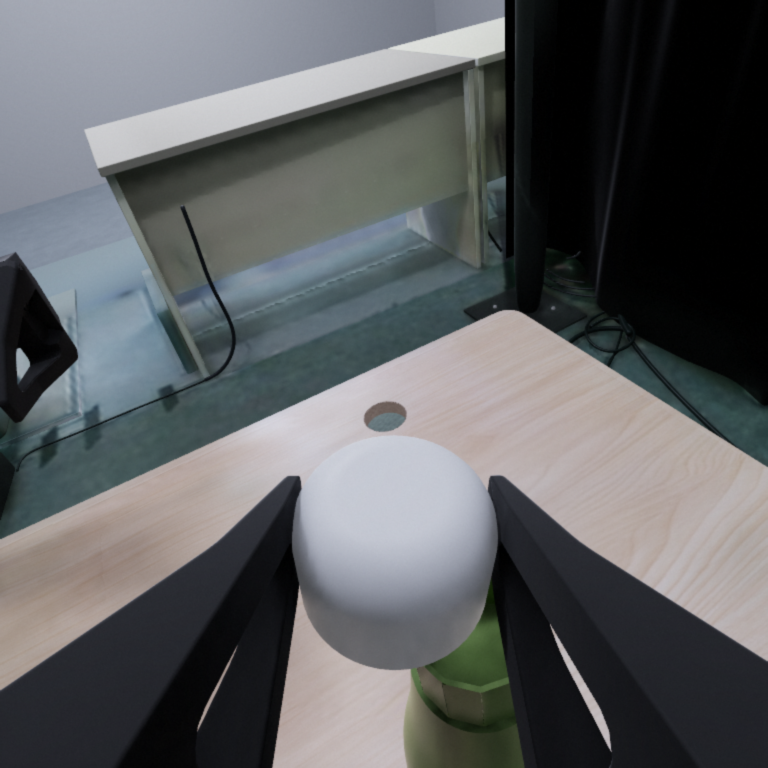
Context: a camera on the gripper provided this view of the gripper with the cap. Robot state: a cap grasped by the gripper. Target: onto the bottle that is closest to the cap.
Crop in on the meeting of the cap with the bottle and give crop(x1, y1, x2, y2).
crop(210, 328, 650, 768)
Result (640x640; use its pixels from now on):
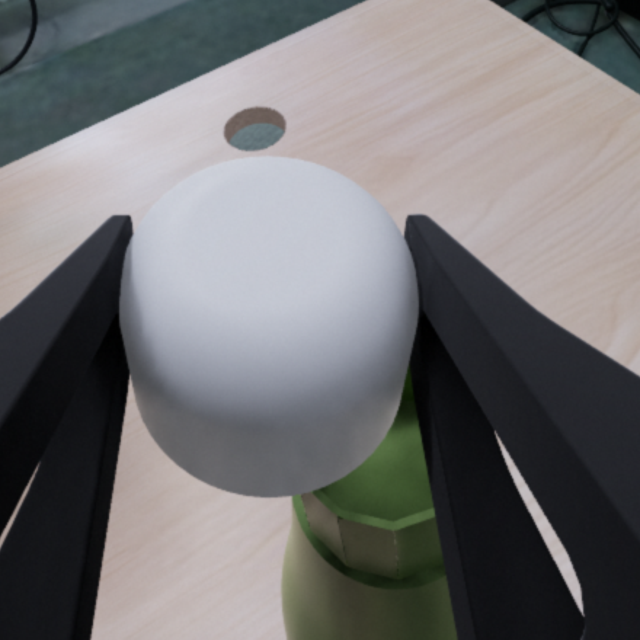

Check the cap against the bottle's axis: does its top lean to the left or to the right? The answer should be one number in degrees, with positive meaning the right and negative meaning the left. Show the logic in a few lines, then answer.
Leading end at (267, 356)
30 mm back along its center line: (270, 236)
If it were straight, that would be at (236, 240)
The difference has a component of 34.6 px to the right
At about 7.35 px/mm, that's 34.6 / 7.35 = 4.7 mm
Its top leans asin(4.7 / 30) = 9° that way, so its leading end points to the left
Final answer: +9

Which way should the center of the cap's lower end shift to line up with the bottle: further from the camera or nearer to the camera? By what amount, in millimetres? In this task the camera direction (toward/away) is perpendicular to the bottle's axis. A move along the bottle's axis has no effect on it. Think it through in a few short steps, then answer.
Leading end at (267, 356), bottle at (380, 420)
Gap along the axis ≈ 30.9 mm
Pushed straight on, it lands at (290, 443)
Its miss has a component of 7.7 px nearer to the camera
Scale that way ≈ 5.34 px/mm
Offset = 7.7 / 5.34 = 1.4 mm
Final answer: Further, 1.4 mm

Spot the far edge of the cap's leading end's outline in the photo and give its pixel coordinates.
(254, 248)

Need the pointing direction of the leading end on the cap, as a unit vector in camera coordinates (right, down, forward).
[0.00, 0.77, 0.64]

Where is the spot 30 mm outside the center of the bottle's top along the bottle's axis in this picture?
(372, 333)
